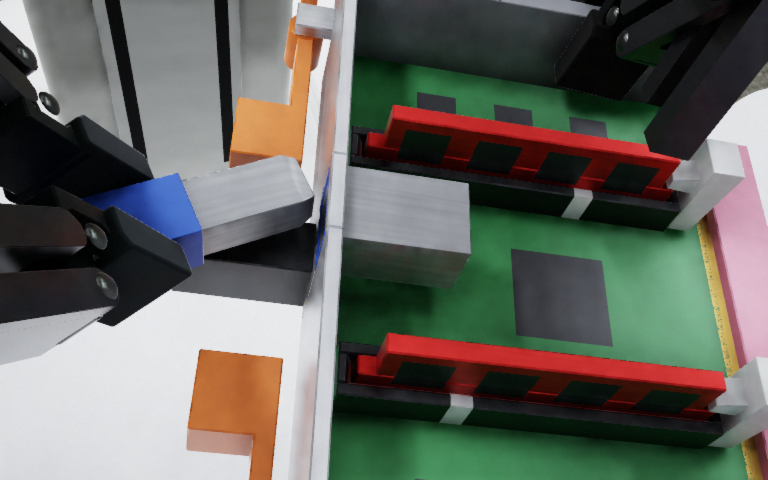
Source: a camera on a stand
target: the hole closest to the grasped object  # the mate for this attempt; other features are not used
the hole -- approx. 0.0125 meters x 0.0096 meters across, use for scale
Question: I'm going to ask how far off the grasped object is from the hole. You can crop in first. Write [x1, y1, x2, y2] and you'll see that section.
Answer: [120, 90, 390, 360]
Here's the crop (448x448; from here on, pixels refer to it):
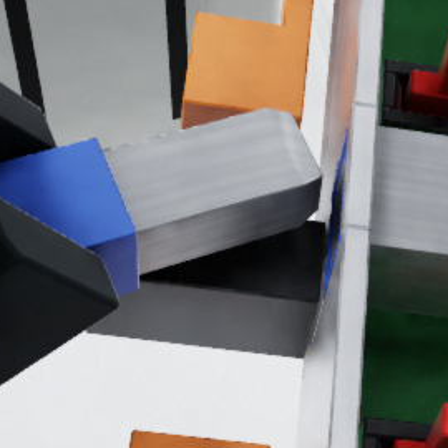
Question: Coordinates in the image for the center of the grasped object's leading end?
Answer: (305, 160)
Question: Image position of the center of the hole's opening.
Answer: (336, 212)
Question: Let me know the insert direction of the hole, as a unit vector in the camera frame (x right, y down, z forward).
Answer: [0.98, 0.14, 0.15]
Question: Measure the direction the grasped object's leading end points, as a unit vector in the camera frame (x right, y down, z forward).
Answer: [0.89, -0.28, 0.35]
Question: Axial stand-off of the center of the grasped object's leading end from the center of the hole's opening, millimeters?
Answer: 4.2 mm
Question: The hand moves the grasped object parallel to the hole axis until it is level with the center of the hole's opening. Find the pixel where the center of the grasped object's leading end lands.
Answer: (340, 166)
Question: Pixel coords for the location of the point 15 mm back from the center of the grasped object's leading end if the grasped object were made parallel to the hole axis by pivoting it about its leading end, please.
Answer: (179, 142)
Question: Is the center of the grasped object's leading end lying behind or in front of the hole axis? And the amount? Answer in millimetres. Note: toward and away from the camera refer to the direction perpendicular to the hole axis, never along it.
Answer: Unclear from this view: somewhere between 5.0 mm in front and 5.0 mm behind. I'd look again from closer, or from another side.
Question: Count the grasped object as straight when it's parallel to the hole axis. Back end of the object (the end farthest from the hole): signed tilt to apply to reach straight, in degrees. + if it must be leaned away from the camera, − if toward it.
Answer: 14°
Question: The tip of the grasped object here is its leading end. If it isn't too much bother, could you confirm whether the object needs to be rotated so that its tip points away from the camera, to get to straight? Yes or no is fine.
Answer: No
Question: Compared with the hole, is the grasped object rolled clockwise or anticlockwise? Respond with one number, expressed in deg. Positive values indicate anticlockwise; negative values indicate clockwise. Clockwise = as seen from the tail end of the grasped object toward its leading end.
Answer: +1
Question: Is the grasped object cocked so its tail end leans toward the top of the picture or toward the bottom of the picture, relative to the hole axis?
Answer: down
